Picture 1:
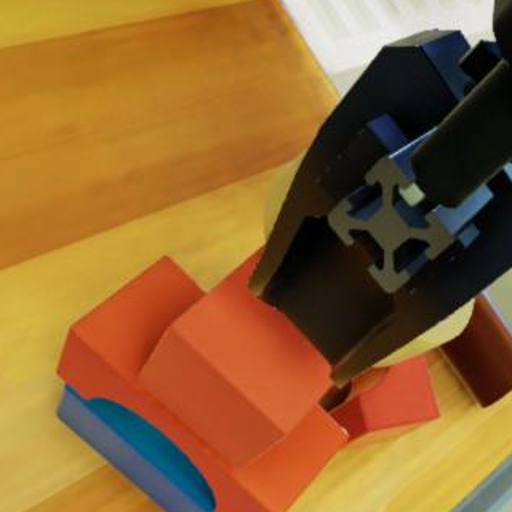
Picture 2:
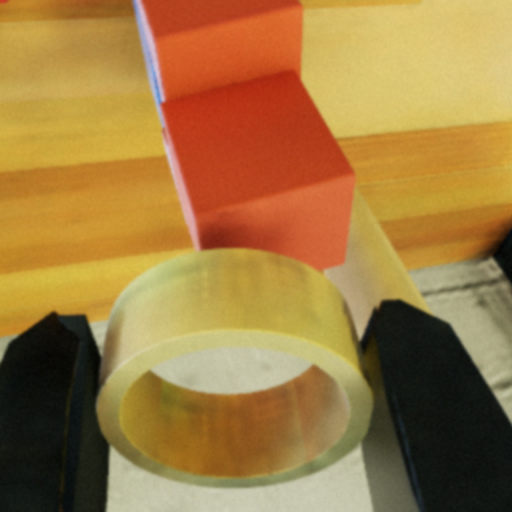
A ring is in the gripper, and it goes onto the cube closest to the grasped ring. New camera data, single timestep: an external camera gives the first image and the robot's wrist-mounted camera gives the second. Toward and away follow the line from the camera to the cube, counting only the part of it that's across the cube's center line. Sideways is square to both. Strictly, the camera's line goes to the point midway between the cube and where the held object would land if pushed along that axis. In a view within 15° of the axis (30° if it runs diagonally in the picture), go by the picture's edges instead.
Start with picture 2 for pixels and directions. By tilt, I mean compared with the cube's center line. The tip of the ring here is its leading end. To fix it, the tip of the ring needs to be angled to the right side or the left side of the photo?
It needs to be angled to the left side.

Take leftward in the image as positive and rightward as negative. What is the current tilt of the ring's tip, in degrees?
-11°

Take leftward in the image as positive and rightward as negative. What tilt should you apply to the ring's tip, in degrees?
11°

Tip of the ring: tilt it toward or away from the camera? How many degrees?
Toward, 14°

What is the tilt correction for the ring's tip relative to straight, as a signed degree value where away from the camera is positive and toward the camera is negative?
-14°

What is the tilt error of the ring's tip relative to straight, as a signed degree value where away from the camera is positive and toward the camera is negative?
+14°

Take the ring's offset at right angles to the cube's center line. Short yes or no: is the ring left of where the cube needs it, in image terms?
Yes

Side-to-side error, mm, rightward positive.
-14 mm

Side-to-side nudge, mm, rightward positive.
14 mm
